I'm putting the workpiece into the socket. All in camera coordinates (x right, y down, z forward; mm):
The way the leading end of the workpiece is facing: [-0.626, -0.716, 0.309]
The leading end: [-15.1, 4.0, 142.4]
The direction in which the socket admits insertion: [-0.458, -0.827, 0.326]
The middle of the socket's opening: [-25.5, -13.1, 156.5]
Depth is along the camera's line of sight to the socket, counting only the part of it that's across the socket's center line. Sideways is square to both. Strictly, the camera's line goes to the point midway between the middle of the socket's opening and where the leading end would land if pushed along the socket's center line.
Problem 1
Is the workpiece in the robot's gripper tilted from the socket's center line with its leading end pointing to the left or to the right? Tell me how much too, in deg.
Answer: 12° left
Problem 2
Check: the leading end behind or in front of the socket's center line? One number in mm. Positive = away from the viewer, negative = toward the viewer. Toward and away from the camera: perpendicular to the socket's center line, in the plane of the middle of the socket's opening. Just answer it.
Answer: -6.9
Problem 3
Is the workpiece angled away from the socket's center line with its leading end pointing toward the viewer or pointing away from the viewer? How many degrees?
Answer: 1° away
